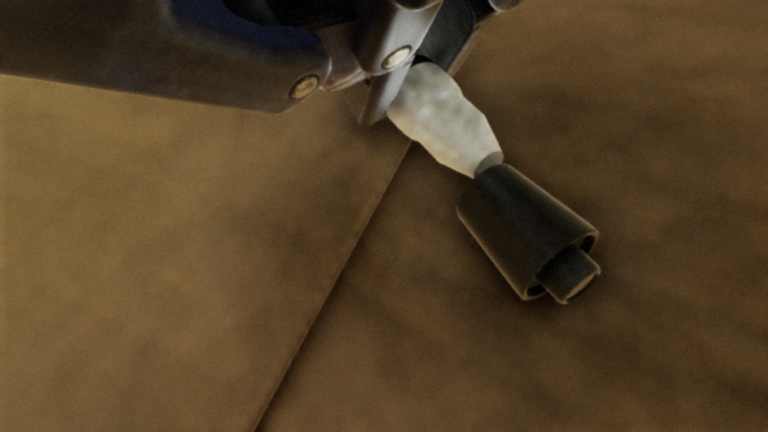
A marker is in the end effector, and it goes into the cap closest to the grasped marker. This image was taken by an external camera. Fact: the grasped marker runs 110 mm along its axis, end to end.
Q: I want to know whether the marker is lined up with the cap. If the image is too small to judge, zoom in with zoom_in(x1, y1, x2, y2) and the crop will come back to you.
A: zoom_in(340, 10, 590, 260)
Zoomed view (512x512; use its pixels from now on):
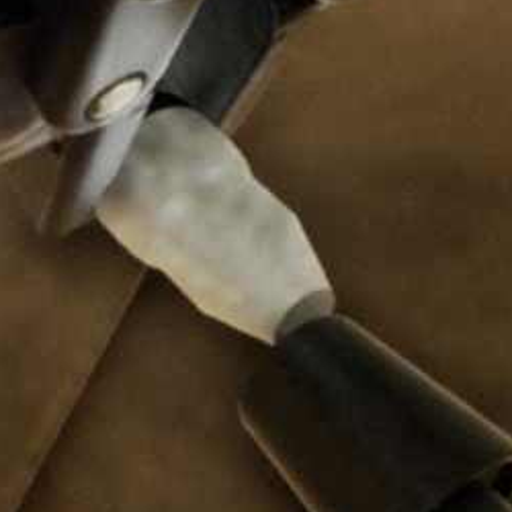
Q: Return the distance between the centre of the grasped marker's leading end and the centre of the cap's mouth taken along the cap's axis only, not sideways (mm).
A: 3 mm
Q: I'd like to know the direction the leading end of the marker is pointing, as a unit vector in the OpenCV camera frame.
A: [0.52, 0.67, -0.53]
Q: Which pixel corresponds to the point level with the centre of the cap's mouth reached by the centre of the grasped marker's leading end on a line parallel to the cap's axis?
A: [324, 338]
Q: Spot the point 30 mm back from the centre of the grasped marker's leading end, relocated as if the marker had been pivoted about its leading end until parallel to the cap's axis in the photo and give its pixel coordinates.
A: [144, 170]
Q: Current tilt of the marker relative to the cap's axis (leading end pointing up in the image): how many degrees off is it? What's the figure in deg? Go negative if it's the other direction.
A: -1
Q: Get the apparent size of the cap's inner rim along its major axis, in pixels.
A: 141 px
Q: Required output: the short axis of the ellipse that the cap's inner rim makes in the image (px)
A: 62 px
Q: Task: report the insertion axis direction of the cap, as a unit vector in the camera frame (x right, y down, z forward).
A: [0.53, 0.66, -0.53]
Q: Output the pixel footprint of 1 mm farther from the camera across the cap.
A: 4.3
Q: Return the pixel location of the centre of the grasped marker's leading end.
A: [304, 319]
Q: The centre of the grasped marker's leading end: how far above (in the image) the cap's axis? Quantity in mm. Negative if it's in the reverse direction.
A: 5
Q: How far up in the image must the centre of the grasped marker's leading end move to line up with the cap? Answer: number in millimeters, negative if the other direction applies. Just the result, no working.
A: -5
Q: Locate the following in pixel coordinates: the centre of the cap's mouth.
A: [296, 372]
